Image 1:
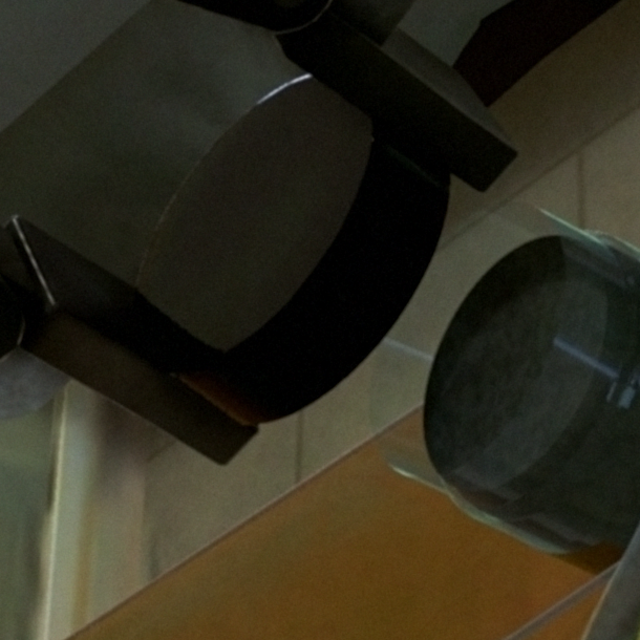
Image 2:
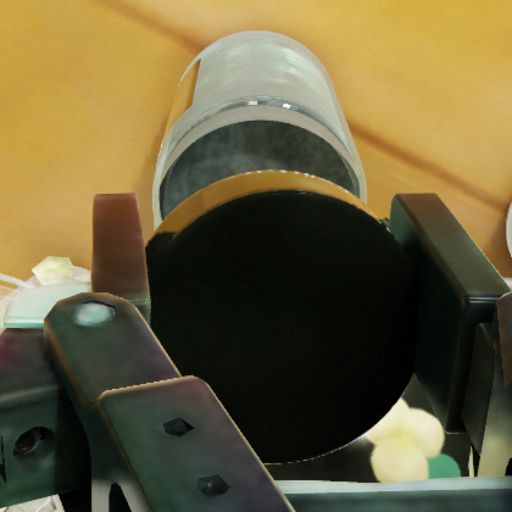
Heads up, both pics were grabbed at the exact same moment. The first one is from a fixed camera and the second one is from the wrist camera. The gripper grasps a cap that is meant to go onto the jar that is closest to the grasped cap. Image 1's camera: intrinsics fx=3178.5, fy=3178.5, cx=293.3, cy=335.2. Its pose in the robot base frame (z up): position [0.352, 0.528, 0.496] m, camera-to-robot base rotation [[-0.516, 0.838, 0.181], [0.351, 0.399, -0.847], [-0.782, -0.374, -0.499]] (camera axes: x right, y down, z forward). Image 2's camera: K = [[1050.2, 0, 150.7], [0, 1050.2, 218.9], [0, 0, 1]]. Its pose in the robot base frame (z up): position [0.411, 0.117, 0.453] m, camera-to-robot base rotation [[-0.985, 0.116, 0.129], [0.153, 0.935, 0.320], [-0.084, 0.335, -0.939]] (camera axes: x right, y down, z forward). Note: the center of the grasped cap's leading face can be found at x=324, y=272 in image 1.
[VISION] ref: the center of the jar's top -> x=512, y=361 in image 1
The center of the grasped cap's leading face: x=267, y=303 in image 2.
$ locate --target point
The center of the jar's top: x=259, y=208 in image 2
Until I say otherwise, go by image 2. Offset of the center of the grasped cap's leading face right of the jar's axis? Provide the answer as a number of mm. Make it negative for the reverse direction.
0.8
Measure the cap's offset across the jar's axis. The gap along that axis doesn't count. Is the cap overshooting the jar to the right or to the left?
right
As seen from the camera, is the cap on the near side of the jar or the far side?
far
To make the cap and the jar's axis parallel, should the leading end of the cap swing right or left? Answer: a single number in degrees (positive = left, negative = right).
-8
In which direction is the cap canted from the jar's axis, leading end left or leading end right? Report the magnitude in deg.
Left, 8°
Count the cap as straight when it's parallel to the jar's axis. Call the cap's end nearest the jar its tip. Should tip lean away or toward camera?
toward
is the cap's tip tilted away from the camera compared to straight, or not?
yes
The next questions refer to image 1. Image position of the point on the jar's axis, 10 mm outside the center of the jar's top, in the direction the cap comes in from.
x=455, y=333
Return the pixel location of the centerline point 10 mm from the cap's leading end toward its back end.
x=267, y=230
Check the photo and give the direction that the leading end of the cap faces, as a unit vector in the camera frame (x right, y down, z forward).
[0.72, 0.50, 0.48]
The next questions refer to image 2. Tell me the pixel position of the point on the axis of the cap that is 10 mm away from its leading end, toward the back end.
x=277, y=326
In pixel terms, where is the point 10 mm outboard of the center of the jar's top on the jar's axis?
x=259, y=226
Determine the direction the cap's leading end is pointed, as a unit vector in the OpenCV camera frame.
[-0.05, -0.28, 0.96]
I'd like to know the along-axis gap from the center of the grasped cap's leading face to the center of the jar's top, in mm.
34.4 mm
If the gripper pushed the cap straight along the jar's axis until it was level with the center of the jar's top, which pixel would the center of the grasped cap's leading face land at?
x=264, y=230
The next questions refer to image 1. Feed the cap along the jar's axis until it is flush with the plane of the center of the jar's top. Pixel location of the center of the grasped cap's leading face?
x=527, y=372
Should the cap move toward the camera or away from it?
away
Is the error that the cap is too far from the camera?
No
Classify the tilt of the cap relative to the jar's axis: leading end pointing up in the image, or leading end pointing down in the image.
Down
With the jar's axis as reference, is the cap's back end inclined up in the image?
Yes
